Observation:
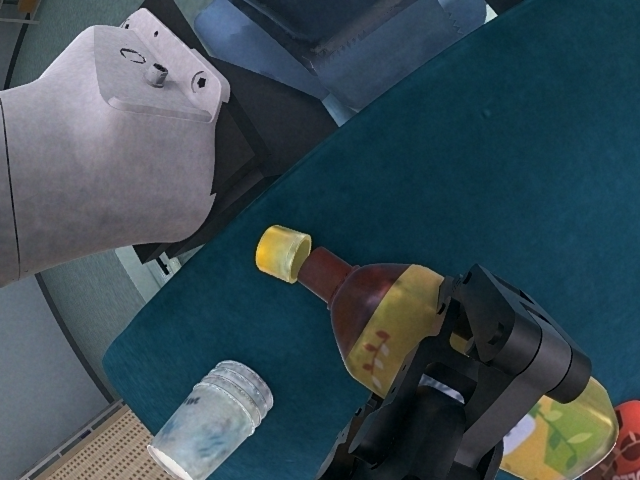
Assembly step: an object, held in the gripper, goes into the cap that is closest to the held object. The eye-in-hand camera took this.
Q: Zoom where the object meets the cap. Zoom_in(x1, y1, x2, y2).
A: zoom_in(220, 190, 430, 400)
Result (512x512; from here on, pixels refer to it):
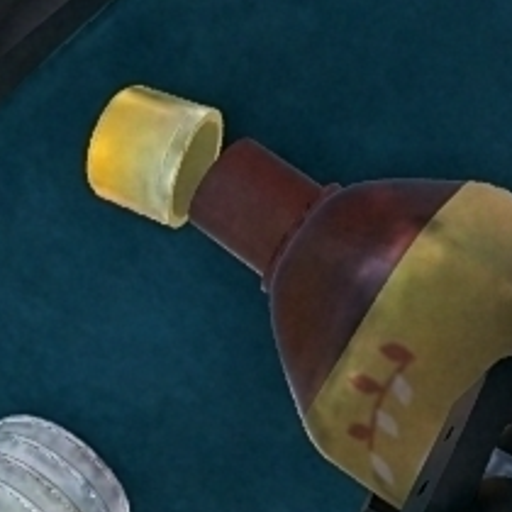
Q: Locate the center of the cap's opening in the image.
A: [196, 169]
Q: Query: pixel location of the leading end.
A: [221, 181]
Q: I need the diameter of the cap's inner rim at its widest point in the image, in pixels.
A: 105 px
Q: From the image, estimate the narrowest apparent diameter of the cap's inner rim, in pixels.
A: 31 px
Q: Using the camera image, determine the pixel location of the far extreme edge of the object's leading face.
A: [237, 188]
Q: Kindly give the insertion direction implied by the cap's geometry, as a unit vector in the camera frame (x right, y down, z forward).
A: [-0.92, -0.31, 0.25]
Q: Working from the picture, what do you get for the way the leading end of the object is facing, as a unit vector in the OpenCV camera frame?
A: [-0.78, -0.51, 0.36]
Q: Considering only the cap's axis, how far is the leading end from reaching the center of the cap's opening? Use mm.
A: 8.1 mm
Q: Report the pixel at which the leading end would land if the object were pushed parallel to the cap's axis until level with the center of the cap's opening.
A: [191, 170]
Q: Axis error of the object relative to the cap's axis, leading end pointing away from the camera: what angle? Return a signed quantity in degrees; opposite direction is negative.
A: +6
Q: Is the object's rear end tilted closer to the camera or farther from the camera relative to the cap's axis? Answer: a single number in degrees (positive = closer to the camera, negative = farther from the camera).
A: +6
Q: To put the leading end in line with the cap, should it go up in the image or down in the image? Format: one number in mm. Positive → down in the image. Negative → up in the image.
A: -0.6
